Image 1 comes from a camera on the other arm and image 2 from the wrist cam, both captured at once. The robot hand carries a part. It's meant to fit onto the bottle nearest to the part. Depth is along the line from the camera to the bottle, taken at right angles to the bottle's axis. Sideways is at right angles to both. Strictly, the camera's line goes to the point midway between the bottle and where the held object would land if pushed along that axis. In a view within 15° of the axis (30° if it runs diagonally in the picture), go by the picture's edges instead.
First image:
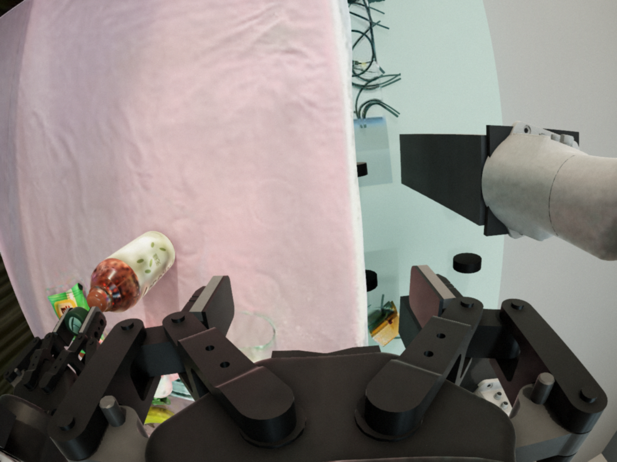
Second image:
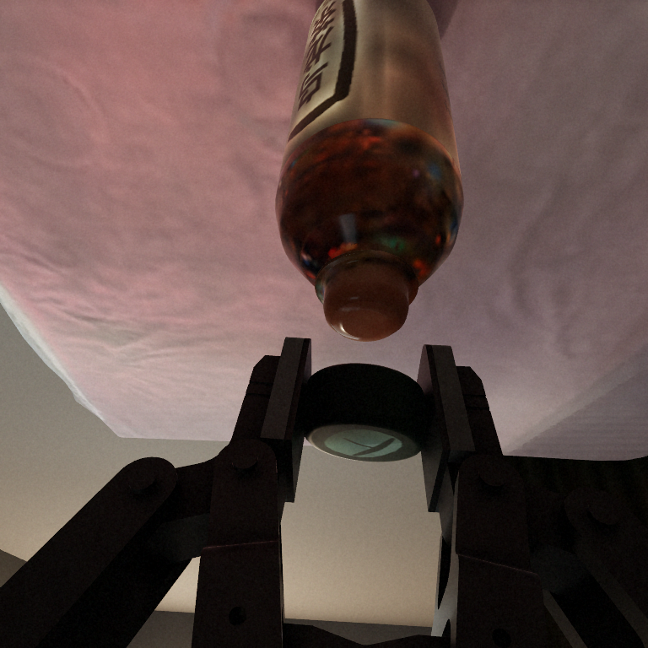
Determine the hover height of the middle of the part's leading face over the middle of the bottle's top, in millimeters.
23.9
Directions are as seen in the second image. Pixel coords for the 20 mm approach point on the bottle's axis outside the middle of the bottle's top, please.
[365, 382]
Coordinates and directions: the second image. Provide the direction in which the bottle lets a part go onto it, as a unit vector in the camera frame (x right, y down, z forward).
[0.05, -0.80, 0.60]
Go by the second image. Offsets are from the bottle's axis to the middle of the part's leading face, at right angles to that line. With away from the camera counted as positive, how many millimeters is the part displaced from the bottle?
-4.1 mm
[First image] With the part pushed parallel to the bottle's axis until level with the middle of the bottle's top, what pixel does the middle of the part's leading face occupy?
[95, 308]
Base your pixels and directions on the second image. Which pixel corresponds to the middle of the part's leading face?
[364, 387]
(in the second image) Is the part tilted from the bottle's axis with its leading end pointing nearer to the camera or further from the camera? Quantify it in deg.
4 deg nearer
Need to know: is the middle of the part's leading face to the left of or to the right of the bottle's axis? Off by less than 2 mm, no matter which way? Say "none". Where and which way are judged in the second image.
none
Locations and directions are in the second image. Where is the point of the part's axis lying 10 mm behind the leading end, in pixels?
[363, 423]
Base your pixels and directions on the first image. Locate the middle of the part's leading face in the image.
[83, 319]
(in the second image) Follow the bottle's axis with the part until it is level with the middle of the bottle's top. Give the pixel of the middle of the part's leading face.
[364, 316]
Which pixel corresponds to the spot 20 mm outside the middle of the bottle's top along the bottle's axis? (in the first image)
[83, 313]
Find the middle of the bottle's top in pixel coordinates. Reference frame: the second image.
[365, 324]
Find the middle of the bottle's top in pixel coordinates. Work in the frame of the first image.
[93, 304]
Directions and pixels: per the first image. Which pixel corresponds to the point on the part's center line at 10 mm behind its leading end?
[78, 323]
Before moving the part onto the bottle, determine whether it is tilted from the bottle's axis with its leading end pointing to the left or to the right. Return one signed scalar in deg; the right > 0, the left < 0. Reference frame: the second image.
2
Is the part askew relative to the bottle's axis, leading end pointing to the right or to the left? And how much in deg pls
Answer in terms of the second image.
2 deg right
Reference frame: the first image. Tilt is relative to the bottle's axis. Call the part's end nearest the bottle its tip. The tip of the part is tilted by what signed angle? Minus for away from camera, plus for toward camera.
-4°
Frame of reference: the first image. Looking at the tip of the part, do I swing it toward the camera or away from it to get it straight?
Toward
